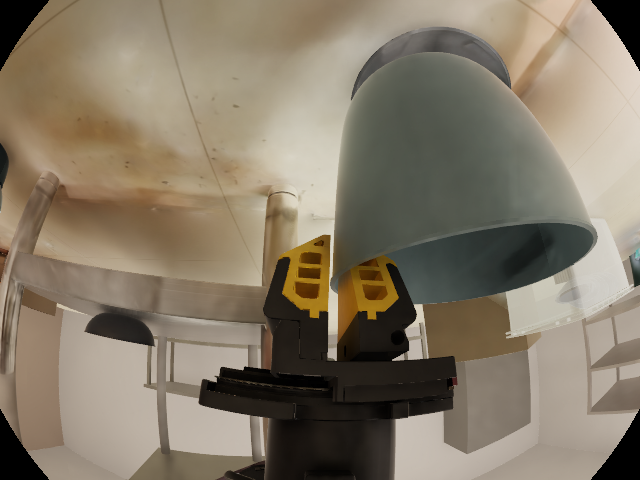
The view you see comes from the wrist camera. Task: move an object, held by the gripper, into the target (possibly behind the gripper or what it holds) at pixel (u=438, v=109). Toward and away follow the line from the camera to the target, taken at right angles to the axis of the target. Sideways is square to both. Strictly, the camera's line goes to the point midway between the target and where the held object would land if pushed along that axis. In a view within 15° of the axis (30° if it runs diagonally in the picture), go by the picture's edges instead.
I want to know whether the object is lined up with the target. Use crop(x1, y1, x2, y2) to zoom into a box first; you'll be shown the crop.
crop(200, 0, 570, 370)
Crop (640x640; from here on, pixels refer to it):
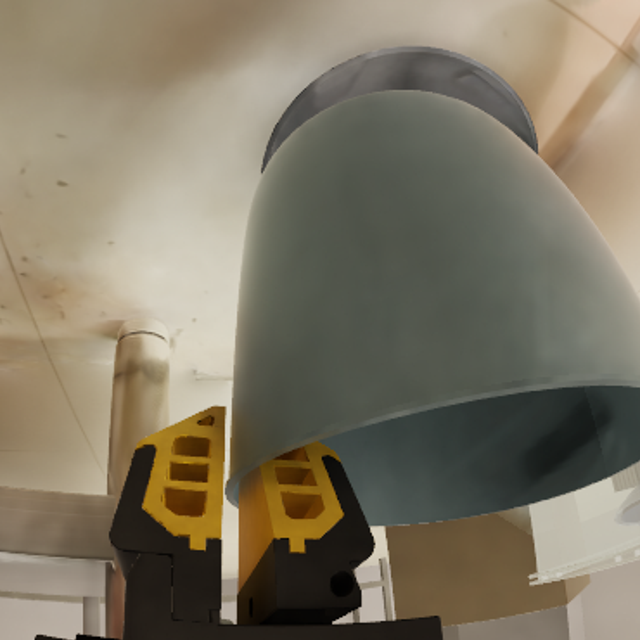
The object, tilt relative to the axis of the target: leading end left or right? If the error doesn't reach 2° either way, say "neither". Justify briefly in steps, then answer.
Leading end at (396, 216)
50 mm back along its center line: (420, 288)
If it were straight, that would be at (428, 285)
The difference has a component of 8.9 px left
At about 2.05 px/mm, that's 8.9 / 2.05 = 4.3 mm
Its tail end leans asin(4.3 / 50) = 5° that way, so its leading end points right
=> right
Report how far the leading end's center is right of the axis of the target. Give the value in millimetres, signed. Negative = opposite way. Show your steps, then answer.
Leading end at (396, 216), target at (411, 188)
Gap along the axis ≈ 26.2 mm
Pushed straight in, it lands at (381, 188)
Its miss has a component of 26.0 px left
Scale that way ≈ 1.64 px/mm
Offset = 26.0 / 1.64 = 15.9 mm
=> -15.9
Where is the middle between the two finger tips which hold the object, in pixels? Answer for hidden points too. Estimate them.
(234, 417)
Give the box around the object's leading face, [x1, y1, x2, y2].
[254, 89, 525, 302]
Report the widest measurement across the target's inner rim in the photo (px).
273
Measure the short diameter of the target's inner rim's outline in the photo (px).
225
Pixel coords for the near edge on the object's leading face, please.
(324, 108)
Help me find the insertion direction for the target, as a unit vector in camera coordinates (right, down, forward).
[-0.04, -0.90, 0.43]
